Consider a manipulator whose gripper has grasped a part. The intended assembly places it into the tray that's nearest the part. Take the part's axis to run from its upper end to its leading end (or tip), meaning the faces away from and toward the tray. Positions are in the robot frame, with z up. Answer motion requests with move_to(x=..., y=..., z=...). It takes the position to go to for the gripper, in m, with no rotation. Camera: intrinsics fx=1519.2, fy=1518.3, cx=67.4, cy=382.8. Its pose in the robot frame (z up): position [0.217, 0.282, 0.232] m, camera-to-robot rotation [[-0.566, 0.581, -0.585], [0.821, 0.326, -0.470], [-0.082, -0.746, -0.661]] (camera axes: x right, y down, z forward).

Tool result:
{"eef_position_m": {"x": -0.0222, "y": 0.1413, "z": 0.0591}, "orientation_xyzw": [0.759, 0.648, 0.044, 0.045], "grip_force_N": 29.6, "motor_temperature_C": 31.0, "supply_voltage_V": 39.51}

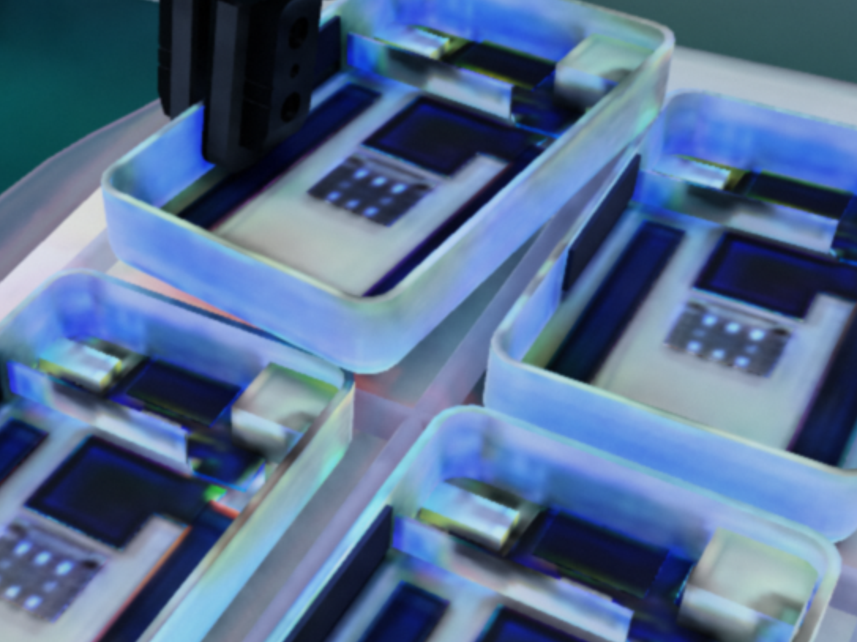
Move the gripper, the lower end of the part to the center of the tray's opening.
move_to(x=-0.0391, y=0.1268, z=0.0412)

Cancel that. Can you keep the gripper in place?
move_to(x=-0.0222, y=0.1413, z=0.0591)
